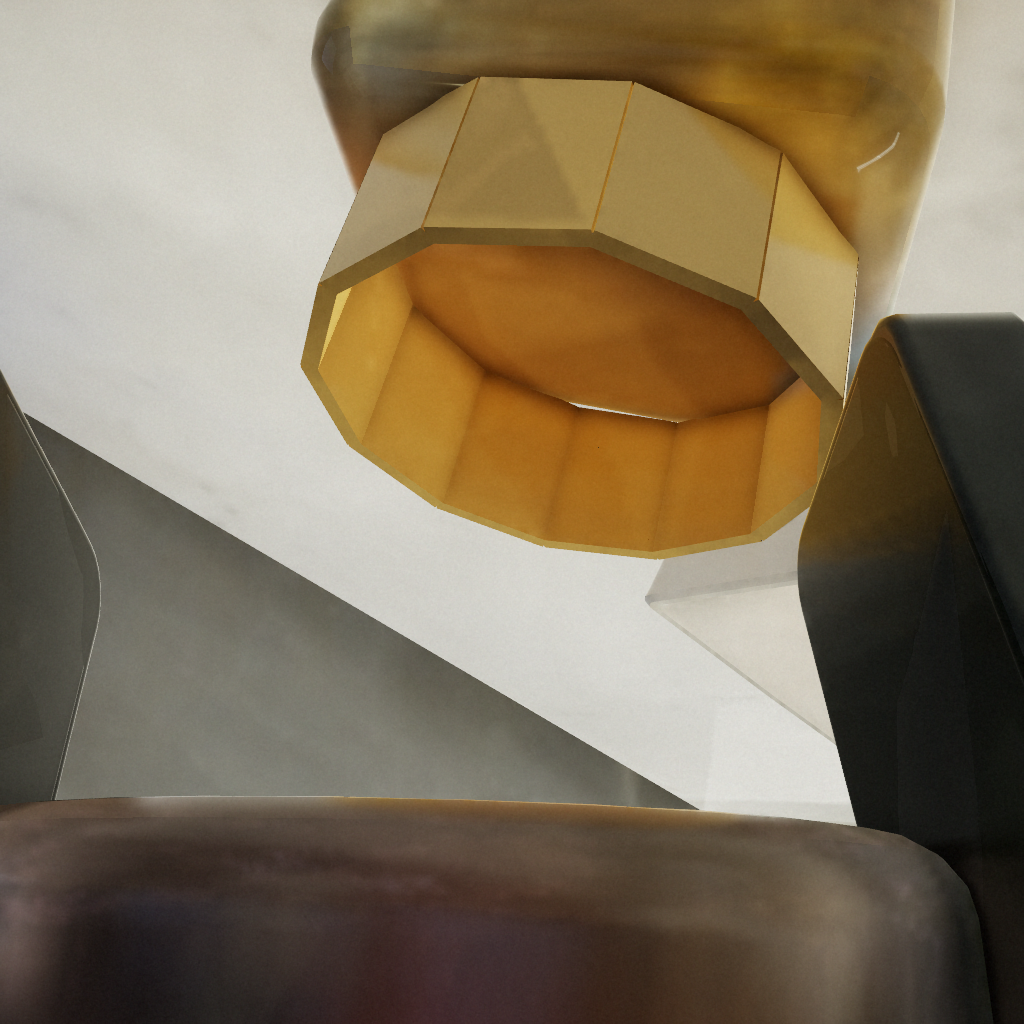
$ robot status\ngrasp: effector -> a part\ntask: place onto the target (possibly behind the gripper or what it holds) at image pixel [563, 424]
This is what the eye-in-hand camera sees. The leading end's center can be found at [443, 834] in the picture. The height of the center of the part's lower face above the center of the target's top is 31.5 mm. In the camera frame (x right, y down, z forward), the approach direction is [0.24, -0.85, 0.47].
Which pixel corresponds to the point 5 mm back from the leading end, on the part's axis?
[438, 947]
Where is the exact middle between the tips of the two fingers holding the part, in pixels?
[434, 433]
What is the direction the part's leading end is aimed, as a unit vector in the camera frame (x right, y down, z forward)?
[0.02, -0.93, 0.36]
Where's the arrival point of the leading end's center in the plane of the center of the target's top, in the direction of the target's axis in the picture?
[578, 329]
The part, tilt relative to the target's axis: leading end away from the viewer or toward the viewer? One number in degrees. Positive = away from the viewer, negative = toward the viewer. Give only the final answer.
-7
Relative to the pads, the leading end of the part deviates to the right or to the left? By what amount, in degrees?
Right, 4°
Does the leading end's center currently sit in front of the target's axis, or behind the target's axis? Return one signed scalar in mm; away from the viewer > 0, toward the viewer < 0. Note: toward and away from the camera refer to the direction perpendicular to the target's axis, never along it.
-10.8
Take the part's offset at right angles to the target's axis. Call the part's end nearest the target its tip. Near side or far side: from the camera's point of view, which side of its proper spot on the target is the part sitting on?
Near side
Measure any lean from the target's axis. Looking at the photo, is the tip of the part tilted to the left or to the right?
To the left.
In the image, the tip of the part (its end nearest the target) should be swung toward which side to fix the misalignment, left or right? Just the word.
right
